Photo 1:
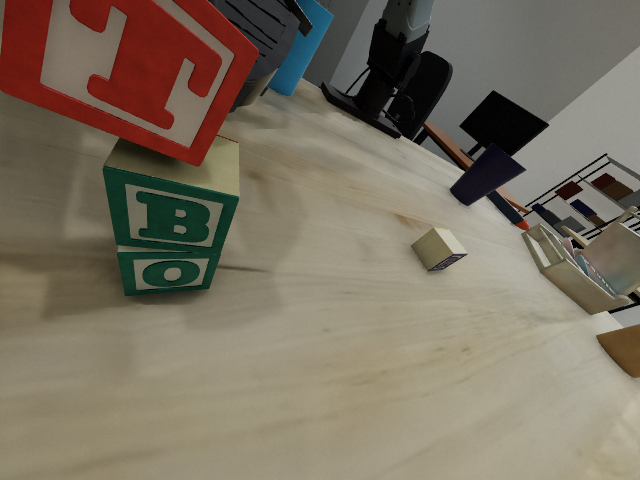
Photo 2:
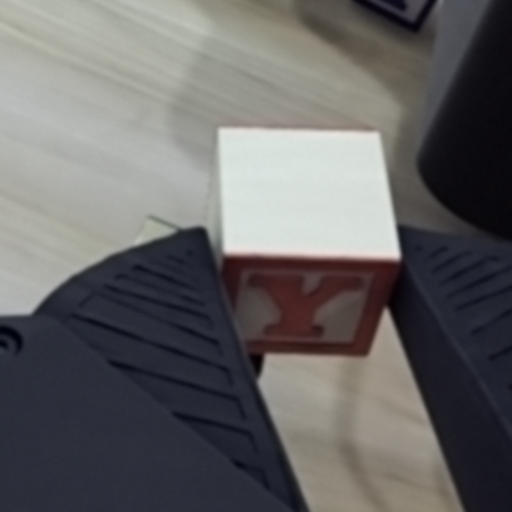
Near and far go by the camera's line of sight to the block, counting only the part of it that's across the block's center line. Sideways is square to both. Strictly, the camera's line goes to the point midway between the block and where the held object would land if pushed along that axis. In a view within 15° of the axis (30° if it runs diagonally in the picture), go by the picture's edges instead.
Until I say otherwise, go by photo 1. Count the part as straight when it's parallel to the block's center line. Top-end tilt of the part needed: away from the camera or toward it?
The top end needs tilting 9° toward the camera.

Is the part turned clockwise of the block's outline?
No.

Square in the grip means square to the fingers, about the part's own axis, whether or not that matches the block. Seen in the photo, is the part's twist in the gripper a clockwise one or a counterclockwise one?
It's a clockwise twist.

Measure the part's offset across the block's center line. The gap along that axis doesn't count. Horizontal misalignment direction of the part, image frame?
left

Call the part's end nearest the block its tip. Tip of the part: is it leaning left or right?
Left.
